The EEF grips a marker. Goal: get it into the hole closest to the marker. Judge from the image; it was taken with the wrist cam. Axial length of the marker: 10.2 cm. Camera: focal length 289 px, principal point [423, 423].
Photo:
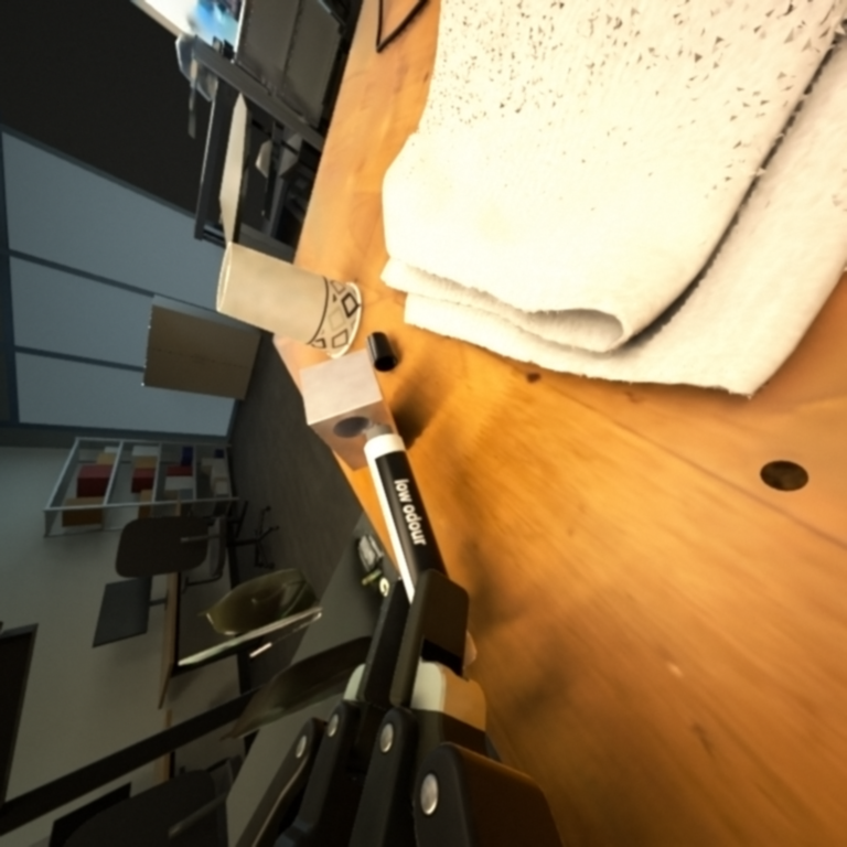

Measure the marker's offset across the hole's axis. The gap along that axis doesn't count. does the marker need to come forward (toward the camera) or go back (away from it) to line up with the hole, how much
back, 2.2 mm
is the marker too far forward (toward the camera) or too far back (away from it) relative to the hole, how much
too far forward, 2.2 mm
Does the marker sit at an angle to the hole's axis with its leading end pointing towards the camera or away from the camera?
Towards
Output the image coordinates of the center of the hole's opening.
[352, 427]
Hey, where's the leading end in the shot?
[376, 423]
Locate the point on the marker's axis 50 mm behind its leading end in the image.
[408, 522]
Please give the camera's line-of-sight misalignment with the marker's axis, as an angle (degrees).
65 degrees
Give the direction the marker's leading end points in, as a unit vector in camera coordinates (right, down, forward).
[-0.34, -0.86, 0.37]
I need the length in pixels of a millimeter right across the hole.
2.0
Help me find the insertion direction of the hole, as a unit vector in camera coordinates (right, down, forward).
[-0.32, -0.81, 0.48]
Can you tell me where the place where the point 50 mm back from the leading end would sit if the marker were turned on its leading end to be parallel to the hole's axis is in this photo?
[406, 521]
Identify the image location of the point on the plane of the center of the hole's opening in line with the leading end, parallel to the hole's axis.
[375, 419]
